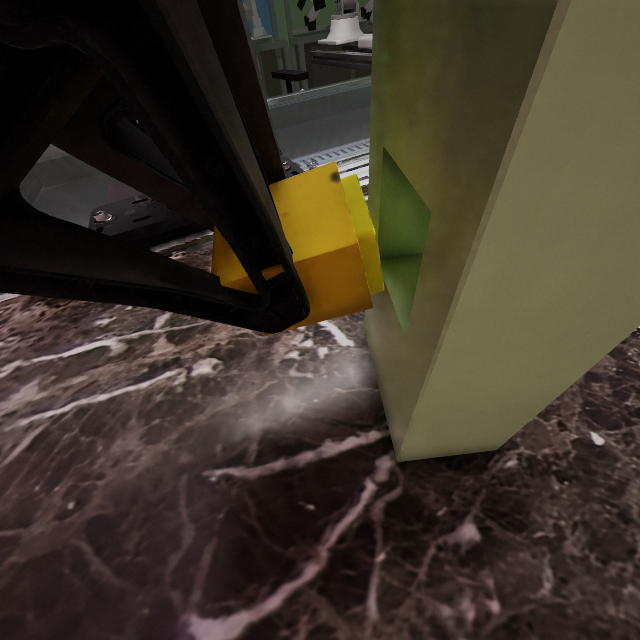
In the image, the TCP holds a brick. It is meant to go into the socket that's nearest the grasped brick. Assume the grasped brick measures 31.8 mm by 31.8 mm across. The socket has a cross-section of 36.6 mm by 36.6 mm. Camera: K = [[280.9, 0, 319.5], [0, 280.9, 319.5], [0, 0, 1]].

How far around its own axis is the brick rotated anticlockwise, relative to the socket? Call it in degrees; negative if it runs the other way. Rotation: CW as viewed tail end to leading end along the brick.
-14
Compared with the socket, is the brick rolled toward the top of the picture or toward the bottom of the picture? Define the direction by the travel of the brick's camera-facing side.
down
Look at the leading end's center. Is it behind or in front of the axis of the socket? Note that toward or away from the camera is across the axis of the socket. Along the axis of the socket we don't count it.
behind
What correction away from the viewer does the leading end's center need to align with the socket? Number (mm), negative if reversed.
-9.4
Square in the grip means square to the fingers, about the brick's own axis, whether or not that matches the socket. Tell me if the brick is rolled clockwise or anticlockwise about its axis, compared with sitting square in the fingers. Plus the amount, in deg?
clockwise, 13°
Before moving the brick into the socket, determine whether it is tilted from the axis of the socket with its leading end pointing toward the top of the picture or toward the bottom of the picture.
up
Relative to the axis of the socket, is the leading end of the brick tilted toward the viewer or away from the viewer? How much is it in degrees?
toward, 7°
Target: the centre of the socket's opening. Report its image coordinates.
[394, 243]
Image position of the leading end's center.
[371, 234]
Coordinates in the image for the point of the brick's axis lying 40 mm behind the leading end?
[250, 272]
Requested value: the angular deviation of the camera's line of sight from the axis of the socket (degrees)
75°
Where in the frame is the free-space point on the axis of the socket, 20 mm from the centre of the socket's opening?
[321, 253]
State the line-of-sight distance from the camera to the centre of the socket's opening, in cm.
8.1 cm
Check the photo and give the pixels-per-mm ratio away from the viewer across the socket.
1.0
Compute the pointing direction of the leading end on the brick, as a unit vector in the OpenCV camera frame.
[0.95, -0.25, -0.18]
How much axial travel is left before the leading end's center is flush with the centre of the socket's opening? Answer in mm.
4.3 mm
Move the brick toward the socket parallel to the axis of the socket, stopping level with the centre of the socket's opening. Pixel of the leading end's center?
[385, 233]
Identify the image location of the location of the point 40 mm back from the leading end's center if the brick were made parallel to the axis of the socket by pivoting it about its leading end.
[239, 252]
